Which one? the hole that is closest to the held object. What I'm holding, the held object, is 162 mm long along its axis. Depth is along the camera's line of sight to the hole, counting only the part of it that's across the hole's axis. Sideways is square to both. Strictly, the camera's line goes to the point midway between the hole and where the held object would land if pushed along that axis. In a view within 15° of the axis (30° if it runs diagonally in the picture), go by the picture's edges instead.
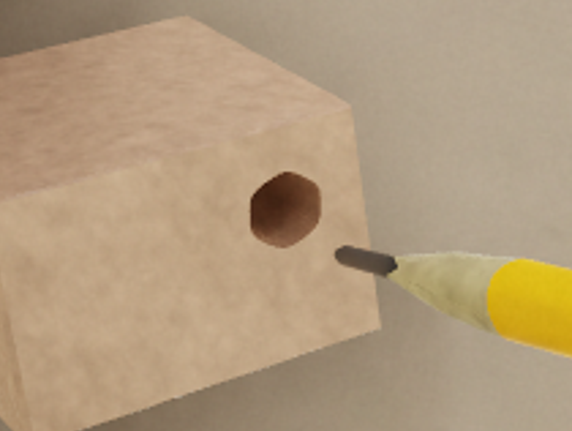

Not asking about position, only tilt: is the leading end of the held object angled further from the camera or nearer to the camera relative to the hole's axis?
Nearer
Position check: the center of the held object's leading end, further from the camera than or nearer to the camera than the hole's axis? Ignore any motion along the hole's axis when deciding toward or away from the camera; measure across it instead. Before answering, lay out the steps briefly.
Leading end at (337, 253), hole at (285, 210)
Gap along the axis ≈ 18.4 mm
Pushed straight in, it lands at (255, 198)
Its miss has a component of 31.9 px nearer to the camera
Scale that way ≈ 8.67 px/mm
Offset = 31.9 / 8.67 = 3.7 mm
Answer: Nearer
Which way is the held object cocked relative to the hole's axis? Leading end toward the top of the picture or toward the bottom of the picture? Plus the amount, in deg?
Down, 12°
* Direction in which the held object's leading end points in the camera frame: [-0.75, -0.13, 0.65]
